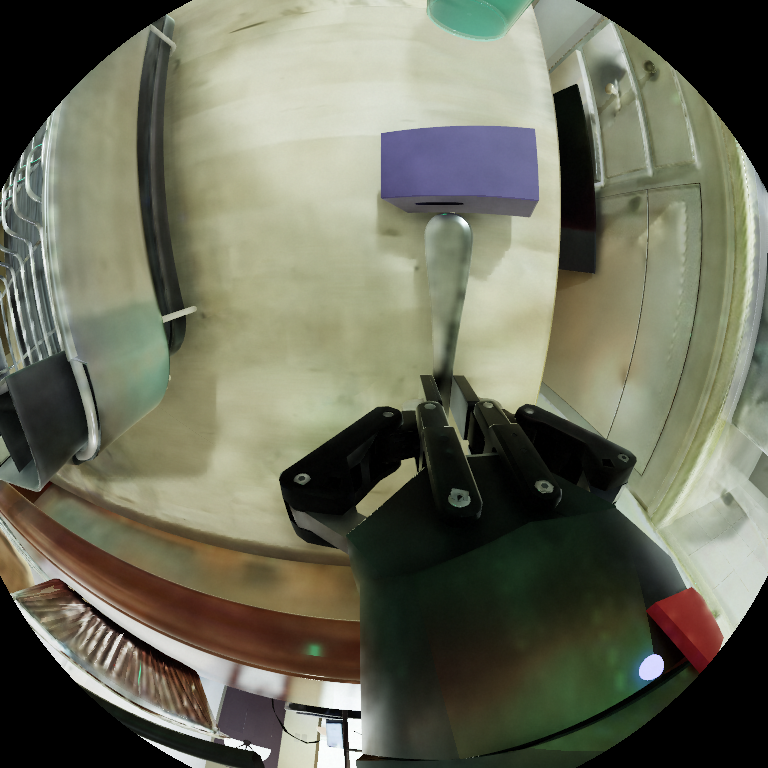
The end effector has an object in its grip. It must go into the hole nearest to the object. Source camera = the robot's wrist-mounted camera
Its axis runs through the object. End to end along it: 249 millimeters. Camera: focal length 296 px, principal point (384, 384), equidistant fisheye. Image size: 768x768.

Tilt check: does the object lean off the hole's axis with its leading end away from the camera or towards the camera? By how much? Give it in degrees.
Towards, 2°
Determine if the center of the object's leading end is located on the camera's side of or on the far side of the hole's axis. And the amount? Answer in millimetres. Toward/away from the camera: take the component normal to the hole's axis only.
Can't tell exactly from this view: probably between 9 mm to the camera's side and 2 mm to the far side. I'd look again from closer, or from another side.
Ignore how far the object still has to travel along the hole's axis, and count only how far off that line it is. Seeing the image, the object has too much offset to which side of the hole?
The right
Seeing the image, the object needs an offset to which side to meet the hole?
The left
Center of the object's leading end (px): (448, 212)
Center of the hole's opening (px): (439, 203)
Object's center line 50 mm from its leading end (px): (446, 307)
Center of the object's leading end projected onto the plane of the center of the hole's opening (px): (448, 202)
